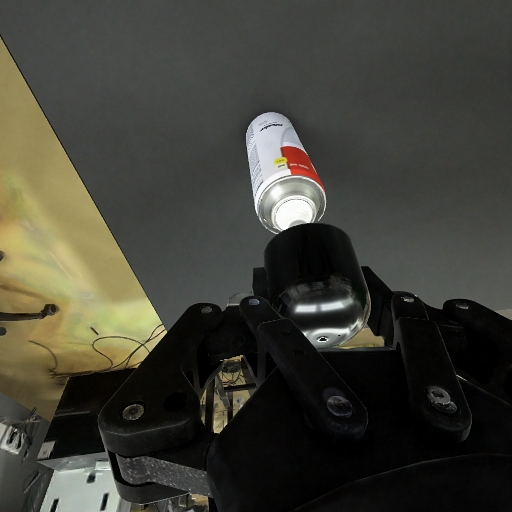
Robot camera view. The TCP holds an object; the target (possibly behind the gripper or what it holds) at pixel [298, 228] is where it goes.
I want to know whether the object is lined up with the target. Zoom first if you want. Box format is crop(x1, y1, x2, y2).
crop(220, 180, 380, 340)
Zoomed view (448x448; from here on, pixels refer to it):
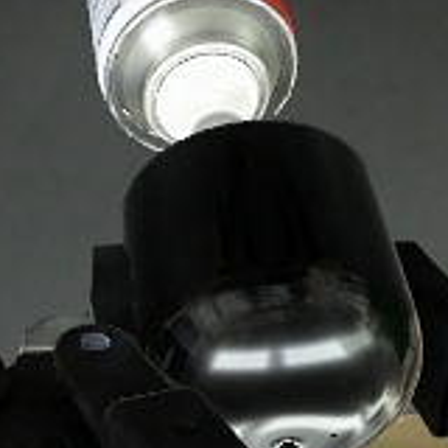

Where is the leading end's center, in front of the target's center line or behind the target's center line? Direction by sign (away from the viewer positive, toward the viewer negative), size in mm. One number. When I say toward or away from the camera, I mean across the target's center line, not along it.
-0.1

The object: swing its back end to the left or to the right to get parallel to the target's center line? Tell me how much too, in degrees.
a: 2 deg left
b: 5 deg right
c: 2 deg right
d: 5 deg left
b

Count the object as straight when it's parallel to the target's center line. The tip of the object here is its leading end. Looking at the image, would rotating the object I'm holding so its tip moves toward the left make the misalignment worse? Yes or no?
No

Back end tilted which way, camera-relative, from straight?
Away from the camera.

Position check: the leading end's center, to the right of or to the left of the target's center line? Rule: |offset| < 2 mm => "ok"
ok
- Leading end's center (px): (245, 213)
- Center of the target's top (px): (218, 134)
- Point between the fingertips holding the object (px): (247, 279)
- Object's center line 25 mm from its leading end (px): (263, 310)
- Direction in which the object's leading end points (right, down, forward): [-0.02, -0.74, 0.68]
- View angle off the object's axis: 49 deg
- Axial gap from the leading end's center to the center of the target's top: 28.5 mm
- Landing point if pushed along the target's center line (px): (220, 133)
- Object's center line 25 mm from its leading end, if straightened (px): (272, 302)
